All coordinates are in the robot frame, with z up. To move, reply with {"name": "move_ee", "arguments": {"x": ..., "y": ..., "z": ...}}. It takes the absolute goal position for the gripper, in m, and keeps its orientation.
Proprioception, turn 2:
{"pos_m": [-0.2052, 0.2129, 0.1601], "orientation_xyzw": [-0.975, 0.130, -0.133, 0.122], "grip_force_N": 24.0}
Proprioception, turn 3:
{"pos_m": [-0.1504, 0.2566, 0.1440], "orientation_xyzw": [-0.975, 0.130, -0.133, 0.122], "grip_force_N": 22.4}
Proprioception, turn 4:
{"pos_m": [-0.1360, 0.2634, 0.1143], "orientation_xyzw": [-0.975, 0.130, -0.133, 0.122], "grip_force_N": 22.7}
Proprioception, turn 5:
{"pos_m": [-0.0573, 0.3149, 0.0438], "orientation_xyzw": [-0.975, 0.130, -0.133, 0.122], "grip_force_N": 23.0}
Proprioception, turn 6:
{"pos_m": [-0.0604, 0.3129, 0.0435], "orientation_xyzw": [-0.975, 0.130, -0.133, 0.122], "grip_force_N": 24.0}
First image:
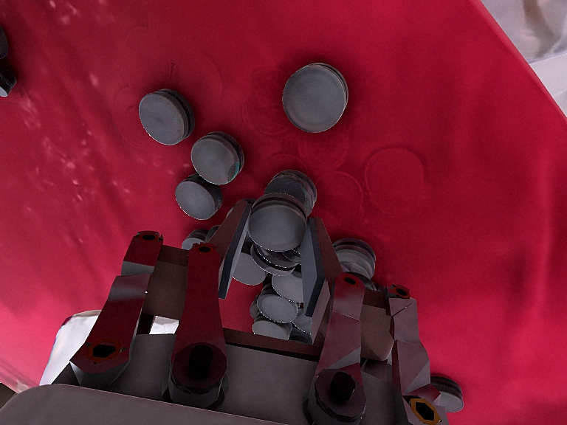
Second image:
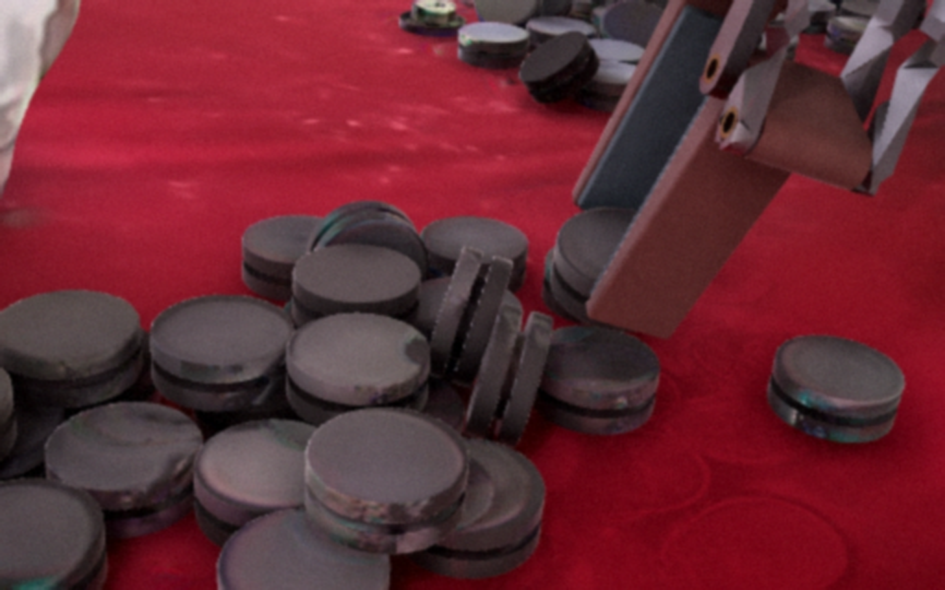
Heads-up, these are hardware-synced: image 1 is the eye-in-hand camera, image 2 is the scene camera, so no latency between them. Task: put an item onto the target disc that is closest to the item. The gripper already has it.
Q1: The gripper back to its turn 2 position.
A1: {"name": "move_ee", "arguments": {"x": -0.2052, "y": 0.2129, "z": 0.1601}}
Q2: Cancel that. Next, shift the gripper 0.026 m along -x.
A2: {"name": "move_ee", "arguments": {"x": -0.0864, "y": 0.3129, "z": 0.0435}}
